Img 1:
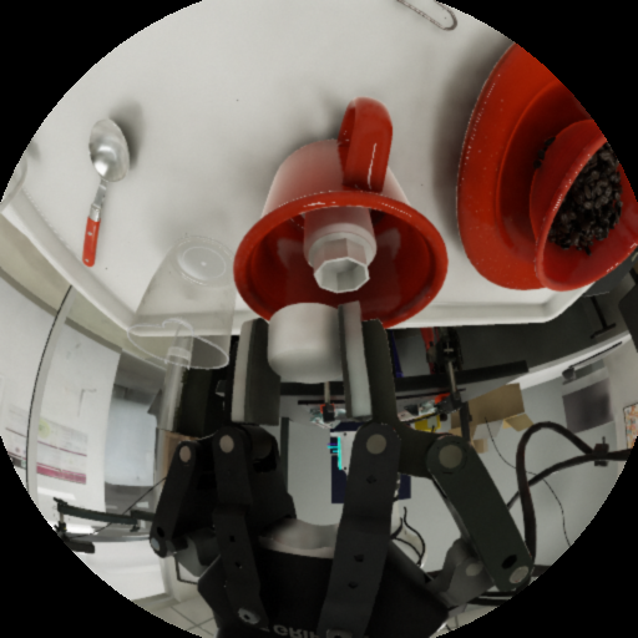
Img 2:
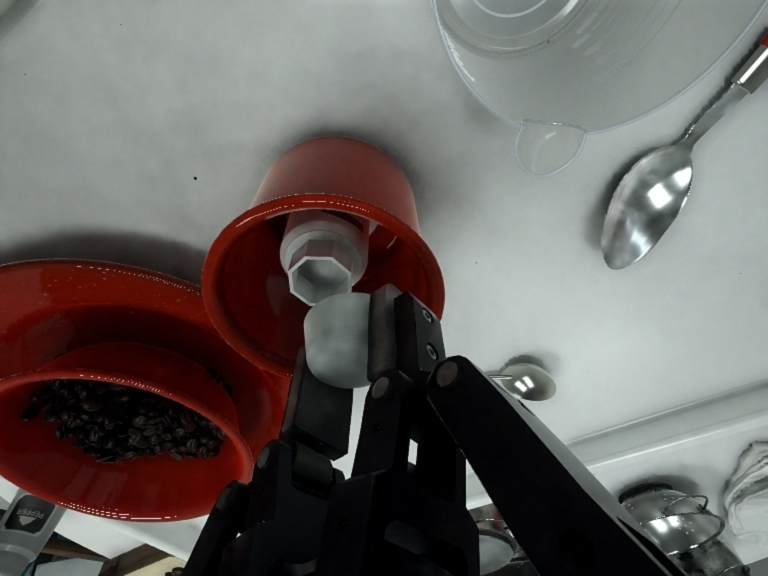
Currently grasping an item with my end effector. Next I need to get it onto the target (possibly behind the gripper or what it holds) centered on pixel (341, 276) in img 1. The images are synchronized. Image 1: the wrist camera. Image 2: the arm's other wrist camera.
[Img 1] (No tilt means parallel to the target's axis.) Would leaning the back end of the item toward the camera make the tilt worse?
Yes

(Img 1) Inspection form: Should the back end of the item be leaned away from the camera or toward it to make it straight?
The back end should be leaned 8° away from the camera.

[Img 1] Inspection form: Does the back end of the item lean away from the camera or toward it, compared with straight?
The back end leans 8° toward the camera.

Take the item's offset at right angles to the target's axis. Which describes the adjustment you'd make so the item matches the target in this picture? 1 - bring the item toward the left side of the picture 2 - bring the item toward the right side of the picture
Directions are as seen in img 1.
2

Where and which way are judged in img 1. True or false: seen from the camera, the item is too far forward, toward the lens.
True

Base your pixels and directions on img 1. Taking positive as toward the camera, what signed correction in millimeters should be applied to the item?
-3.7 mm

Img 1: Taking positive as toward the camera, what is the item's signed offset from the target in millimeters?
+3.7 mm
